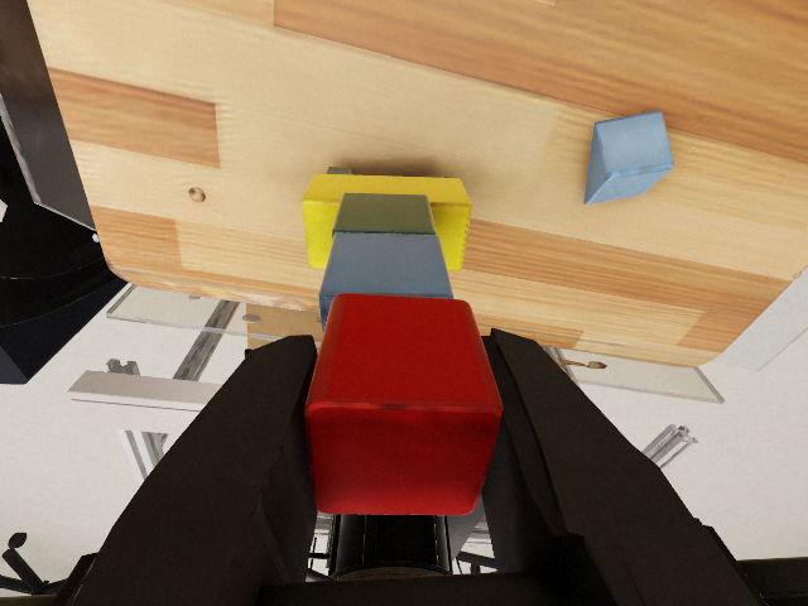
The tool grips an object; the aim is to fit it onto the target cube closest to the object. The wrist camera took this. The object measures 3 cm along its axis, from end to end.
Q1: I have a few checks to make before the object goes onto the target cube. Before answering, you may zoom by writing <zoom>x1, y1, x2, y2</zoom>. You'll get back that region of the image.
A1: <zoom>210, 250, 500, 540</zoom>
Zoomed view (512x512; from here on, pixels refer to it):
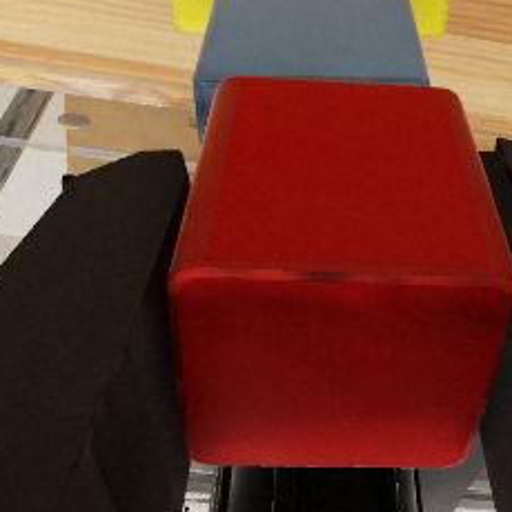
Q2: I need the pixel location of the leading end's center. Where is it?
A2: x=332, y=174
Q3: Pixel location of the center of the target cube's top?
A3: x=310, y=169
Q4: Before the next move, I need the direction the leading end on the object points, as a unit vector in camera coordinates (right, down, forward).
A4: [-0.03, -0.54, 0.84]
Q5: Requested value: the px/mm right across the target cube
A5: 7.6
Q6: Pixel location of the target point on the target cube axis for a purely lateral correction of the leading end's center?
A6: x=310, y=178
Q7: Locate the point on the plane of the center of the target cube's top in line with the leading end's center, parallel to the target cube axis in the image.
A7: x=331, y=165
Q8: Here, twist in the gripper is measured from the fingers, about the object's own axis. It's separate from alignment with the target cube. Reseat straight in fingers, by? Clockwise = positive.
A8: -6°
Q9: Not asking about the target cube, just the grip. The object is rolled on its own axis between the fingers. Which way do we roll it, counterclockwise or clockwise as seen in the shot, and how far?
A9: Counterclockwise, 6°
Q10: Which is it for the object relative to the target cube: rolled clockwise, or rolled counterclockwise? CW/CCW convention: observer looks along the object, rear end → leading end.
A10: clockwise
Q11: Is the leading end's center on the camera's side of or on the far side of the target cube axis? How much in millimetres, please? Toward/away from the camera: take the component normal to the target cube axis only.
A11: camera's side, 1 mm
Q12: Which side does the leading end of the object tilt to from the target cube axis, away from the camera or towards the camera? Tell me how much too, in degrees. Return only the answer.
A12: away, 4°
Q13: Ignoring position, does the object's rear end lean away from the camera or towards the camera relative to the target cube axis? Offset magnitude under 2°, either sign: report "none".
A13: towards
